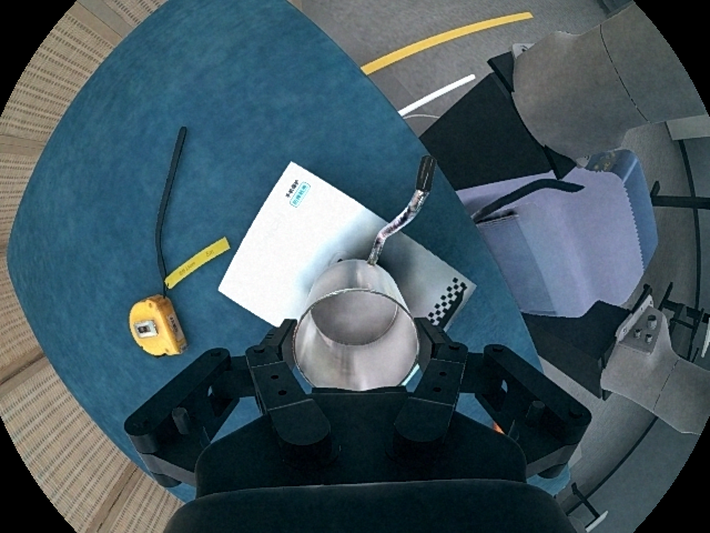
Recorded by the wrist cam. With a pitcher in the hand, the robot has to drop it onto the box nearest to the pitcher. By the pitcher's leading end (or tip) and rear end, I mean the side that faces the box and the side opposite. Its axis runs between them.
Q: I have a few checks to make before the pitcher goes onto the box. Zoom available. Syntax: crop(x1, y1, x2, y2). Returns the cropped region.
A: crop(180, 70, 600, 490)
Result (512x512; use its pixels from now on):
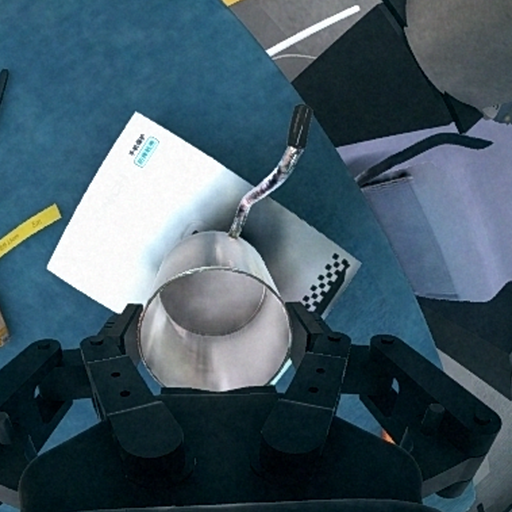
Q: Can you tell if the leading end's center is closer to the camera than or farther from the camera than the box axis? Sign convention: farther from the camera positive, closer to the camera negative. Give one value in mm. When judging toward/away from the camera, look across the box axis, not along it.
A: +10.9
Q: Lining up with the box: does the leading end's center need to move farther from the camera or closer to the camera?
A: closer
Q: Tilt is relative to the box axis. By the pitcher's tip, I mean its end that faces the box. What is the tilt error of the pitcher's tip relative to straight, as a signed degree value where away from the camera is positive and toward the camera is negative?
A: +2°
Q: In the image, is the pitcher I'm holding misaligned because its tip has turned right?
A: Yes
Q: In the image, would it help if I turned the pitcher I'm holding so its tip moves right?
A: No
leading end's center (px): (212, 285)
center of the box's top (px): (208, 268)
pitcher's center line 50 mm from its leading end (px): (214, 315)
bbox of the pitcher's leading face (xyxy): [158, 231, 267, 335]
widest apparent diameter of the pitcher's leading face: 109 px
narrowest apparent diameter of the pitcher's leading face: 104 px
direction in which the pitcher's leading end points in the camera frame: [-0.01, -0.15, 0.99]
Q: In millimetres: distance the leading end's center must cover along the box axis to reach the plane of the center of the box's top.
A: Hard to tell at this size: probably 0 to 14 mm. A closer look would settle it.
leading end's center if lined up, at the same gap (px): (209, 269)
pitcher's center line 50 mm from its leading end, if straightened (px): (220, 316)
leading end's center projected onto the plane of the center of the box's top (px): (212, 284)
